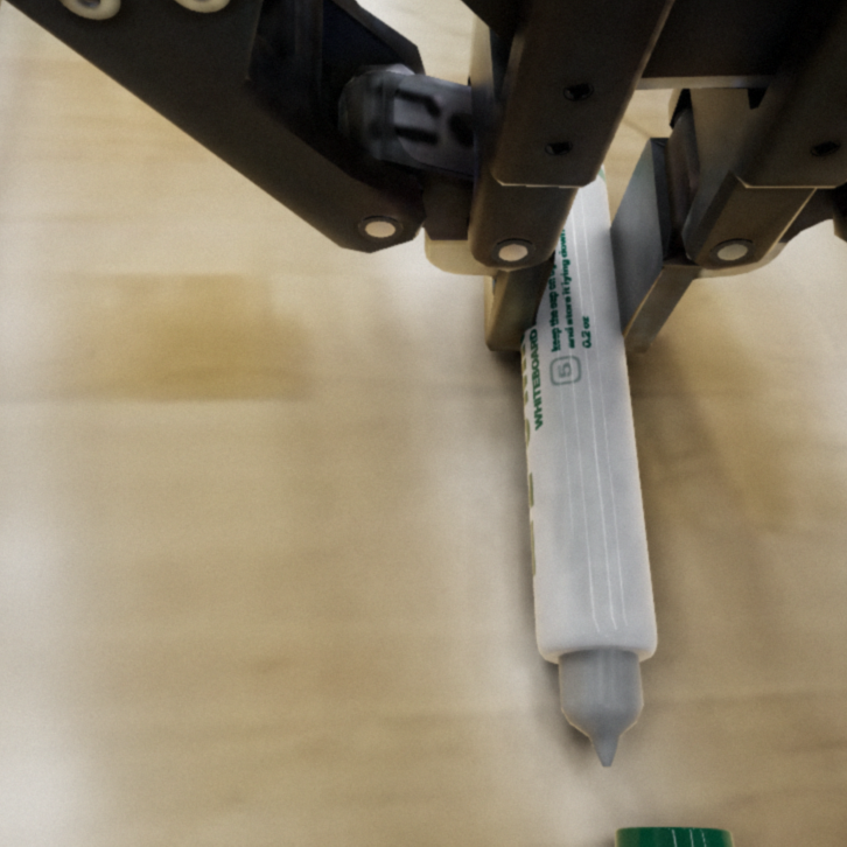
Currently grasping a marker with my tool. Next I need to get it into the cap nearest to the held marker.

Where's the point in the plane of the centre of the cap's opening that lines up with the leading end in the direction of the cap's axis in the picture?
[611, 828]
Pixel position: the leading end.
[606, 767]
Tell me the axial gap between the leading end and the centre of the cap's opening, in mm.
7.8 mm
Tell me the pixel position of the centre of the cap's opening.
[672, 829]
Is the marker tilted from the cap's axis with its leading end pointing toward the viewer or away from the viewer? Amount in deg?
away, 1°
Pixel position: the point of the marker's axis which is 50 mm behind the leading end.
[579, 441]
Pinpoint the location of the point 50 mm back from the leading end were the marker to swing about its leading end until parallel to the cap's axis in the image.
[582, 442]
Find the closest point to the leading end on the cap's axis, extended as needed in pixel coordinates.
[665, 767]
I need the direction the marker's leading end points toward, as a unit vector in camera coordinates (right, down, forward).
[-0.01, 0.89, -0.46]
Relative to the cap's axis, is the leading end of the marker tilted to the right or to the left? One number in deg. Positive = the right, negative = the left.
0
